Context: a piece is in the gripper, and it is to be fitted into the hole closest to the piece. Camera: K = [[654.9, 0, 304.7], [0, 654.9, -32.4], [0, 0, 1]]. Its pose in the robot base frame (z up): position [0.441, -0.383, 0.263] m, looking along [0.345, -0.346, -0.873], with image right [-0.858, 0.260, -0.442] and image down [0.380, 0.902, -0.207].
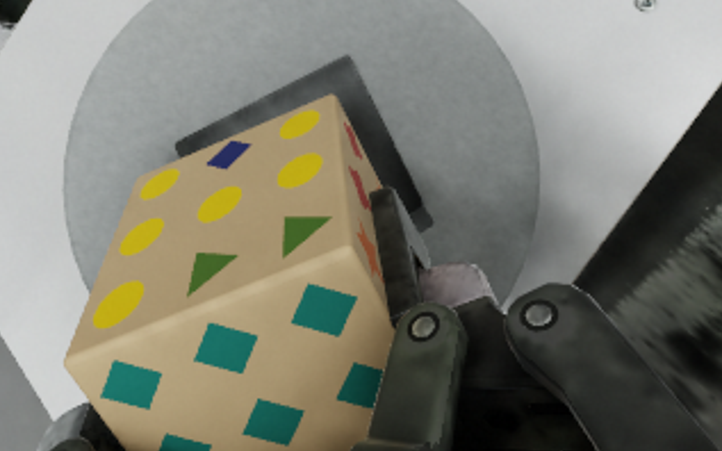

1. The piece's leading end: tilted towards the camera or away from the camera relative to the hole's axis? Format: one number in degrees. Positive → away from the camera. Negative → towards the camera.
-15

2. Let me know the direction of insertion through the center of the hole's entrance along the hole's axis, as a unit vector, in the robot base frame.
[0.37, -0.38, -0.85]

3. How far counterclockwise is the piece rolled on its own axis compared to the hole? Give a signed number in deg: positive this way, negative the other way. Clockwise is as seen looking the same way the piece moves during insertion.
-1

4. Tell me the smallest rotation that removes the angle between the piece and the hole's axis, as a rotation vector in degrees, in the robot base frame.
[12, -5, 8]

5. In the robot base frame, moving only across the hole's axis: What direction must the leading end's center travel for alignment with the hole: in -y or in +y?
+y

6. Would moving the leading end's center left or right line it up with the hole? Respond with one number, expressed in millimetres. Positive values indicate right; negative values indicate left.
+7.6

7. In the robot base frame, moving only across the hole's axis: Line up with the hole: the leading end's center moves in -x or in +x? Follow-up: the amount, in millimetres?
6.5 mm -x

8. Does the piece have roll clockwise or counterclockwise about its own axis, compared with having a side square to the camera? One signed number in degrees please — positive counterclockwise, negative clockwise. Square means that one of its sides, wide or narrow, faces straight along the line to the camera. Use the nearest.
+28

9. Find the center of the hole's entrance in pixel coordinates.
(305, 184)

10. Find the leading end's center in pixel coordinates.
(281, 219)

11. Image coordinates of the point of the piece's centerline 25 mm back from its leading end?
(278, 289)

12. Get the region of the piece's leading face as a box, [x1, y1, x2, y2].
[135, 90, 421, 333]

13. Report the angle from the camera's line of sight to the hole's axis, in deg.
20

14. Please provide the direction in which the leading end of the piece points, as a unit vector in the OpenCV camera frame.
[-0.01, -0.28, 0.96]

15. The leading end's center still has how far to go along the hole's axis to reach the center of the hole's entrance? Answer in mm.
25.8 mm

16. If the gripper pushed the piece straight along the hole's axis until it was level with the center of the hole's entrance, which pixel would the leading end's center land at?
(280, 185)

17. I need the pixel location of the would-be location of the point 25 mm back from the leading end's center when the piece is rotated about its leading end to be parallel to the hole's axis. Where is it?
(282, 263)

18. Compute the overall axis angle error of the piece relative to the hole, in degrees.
15
